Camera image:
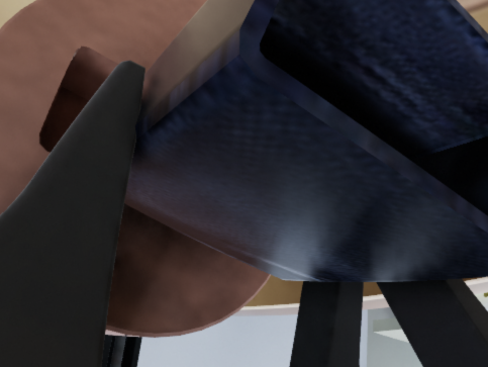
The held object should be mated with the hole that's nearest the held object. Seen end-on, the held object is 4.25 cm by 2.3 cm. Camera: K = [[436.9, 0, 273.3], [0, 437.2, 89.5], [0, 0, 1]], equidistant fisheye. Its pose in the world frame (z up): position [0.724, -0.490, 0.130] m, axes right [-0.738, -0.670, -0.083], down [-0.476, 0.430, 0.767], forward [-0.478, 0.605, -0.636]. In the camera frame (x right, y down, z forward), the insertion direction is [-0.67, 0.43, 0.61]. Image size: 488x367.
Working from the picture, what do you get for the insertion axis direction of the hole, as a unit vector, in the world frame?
[0.00, 1.00, 0.00]
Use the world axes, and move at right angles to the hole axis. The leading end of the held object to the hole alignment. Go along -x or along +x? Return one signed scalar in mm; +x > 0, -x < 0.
10.1
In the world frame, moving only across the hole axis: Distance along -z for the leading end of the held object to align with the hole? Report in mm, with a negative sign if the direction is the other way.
7.7
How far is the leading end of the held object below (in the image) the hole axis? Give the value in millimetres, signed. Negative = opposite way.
12.7
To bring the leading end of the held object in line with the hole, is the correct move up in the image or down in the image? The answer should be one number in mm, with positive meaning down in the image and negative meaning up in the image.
-12.7
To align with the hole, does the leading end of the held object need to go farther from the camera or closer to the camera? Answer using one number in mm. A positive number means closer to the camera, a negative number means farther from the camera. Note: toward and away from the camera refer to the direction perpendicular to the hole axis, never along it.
0.5
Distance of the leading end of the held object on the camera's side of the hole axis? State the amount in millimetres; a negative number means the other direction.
-0.5
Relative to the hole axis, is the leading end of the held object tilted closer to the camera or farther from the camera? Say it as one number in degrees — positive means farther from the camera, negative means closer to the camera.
13.6
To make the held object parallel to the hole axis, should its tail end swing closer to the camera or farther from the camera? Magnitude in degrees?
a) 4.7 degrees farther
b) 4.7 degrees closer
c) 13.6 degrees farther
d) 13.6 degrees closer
c
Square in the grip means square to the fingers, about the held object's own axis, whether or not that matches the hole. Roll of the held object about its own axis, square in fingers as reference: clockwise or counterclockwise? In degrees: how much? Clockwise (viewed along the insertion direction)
8.4 degrees clockwise
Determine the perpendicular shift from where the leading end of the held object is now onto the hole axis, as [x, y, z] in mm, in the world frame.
[10.1, 0.0, -7.7]
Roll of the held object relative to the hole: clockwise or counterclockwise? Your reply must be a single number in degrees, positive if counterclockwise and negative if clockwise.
-8.3
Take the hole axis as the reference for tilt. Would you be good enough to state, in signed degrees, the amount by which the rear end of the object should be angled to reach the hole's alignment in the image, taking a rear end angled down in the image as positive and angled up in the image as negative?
-1.7°
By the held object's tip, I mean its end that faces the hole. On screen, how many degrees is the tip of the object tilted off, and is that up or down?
1.7°, up
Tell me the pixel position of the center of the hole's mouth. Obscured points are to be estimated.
(157, 140)
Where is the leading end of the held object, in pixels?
(217, 183)
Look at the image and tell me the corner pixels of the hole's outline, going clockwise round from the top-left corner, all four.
(79, 41), (248, 135), (237, 231), (34, 145)
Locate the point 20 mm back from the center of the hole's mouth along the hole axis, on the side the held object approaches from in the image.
(216, 97)
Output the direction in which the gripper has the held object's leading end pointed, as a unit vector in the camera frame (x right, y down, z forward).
[-0.54, 0.32, 0.78]
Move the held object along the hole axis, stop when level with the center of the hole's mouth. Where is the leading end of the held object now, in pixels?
(192, 195)
